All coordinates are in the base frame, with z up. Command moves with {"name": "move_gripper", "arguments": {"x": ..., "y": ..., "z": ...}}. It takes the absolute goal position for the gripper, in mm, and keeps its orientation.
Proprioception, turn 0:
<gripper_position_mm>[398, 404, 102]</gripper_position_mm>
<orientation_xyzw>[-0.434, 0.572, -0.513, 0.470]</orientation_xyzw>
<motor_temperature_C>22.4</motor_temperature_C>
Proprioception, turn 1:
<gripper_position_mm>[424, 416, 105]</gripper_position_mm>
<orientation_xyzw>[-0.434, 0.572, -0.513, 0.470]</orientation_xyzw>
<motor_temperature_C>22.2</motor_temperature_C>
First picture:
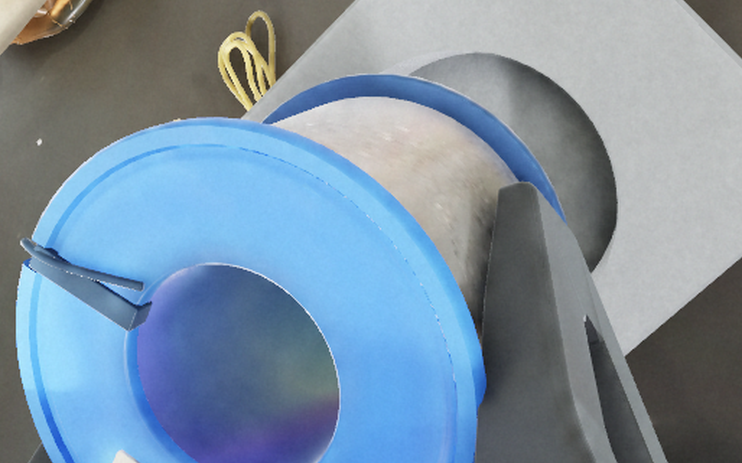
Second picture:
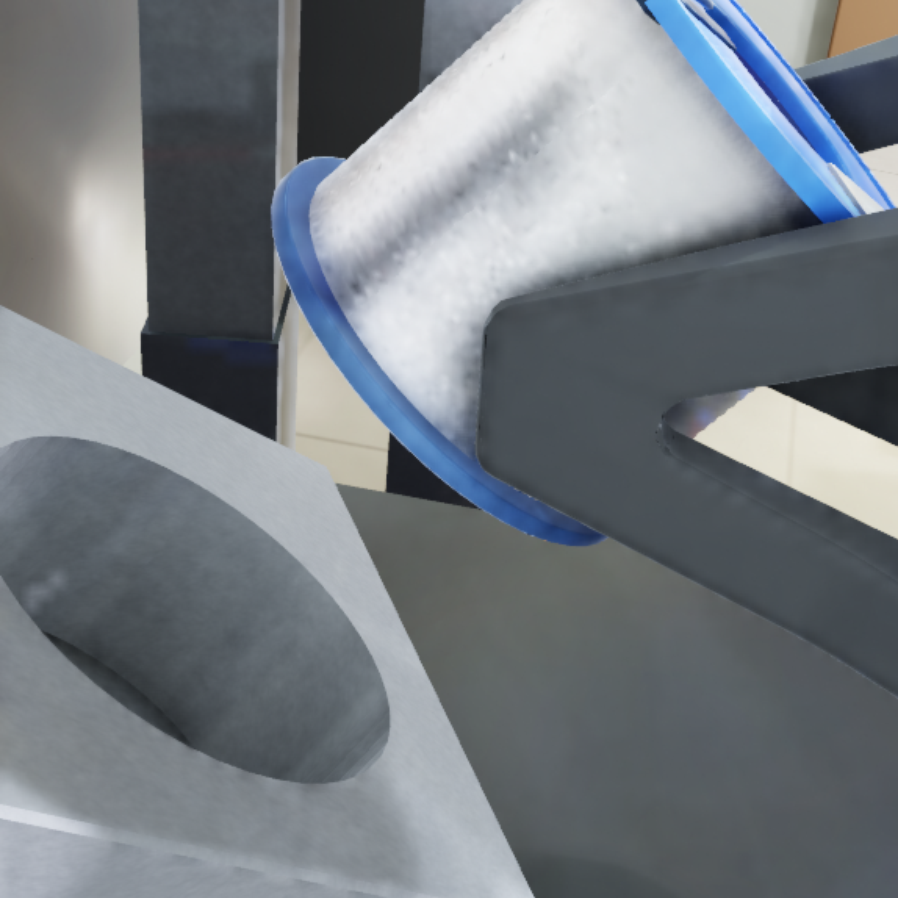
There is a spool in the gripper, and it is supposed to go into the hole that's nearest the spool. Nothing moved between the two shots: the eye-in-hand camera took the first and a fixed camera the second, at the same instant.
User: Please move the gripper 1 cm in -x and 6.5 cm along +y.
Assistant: {"name": "move_gripper", "arguments": {"x": 414, "y": 481, "z": 105}}

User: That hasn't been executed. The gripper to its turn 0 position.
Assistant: {"name": "move_gripper", "arguments": {"x": 398, "y": 404, "z": 102}}
